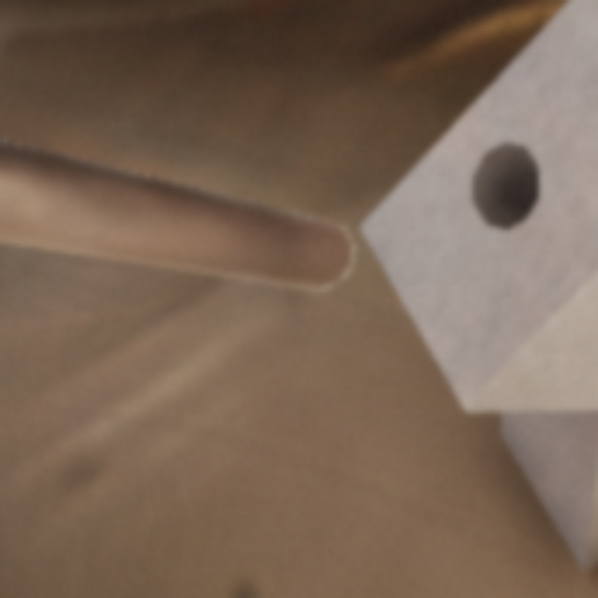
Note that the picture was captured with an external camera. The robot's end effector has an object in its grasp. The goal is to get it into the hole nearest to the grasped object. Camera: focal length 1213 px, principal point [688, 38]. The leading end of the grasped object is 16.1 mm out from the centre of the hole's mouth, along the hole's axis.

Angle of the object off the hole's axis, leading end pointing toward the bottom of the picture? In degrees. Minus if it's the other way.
0.8
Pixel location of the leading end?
[344, 258]
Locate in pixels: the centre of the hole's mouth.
[505, 186]
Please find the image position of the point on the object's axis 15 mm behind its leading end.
[163, 228]
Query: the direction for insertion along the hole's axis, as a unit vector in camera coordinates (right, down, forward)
[0.47, 0.25, 0.85]
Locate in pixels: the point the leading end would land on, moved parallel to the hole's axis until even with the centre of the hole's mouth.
[484, 277]
